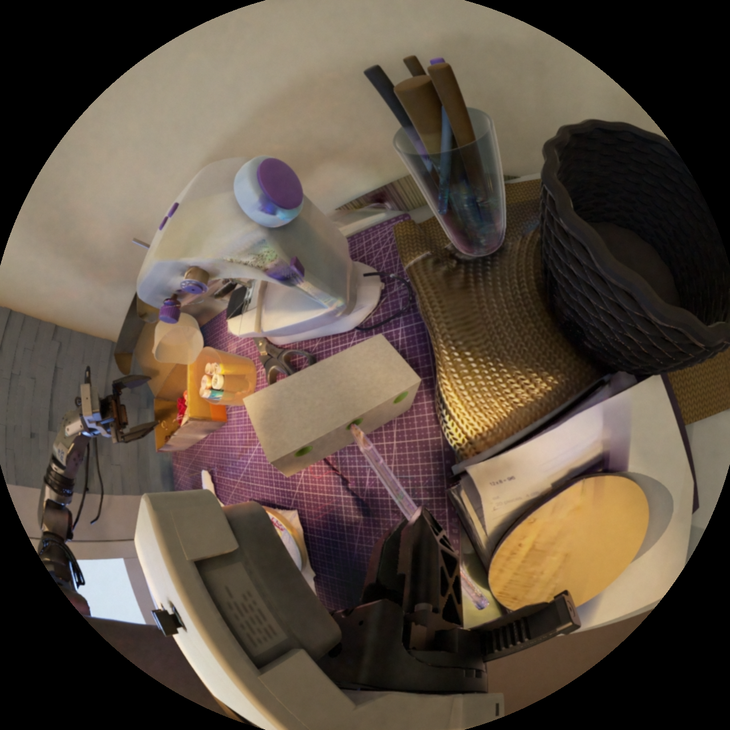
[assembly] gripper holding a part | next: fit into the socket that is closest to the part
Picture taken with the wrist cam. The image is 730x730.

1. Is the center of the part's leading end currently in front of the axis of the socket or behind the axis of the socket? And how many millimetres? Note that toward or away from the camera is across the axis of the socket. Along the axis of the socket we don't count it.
9.9 mm in front
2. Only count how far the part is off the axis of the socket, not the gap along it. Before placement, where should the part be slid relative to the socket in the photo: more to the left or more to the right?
It should be slid more to the right.
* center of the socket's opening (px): [354, 424]
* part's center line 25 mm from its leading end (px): [373, 457]
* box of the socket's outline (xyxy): [346, 418, 361, 429]
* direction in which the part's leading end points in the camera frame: [-0.53, -0.70, 0.47]
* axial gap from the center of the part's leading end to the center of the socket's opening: 2.3 mm
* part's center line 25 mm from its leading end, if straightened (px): [373, 457]
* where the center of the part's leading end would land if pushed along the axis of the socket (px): [349, 421]
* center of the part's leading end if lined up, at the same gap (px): [356, 426]
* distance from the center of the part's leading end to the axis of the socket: 10.0 mm
